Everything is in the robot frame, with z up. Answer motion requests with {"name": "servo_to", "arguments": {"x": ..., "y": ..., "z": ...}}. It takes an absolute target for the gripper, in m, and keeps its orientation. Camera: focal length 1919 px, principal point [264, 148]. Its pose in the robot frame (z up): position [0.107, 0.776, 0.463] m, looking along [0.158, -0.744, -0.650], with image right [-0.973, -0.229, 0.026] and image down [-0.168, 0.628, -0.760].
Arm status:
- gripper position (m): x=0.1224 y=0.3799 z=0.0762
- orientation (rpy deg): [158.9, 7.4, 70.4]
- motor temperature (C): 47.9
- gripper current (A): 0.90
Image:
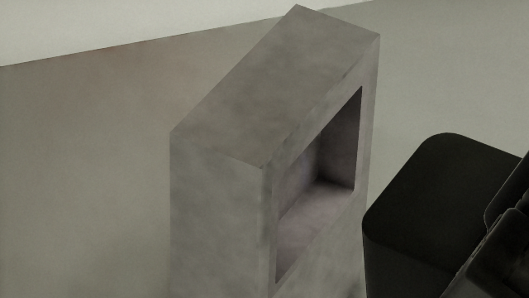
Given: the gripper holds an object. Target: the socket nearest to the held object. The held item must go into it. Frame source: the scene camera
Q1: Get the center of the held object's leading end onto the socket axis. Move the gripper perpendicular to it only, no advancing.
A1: {"name": "servo_to", "arguments": {"x": 0.1218, "y": 0.3779, "z": 0.0774}}
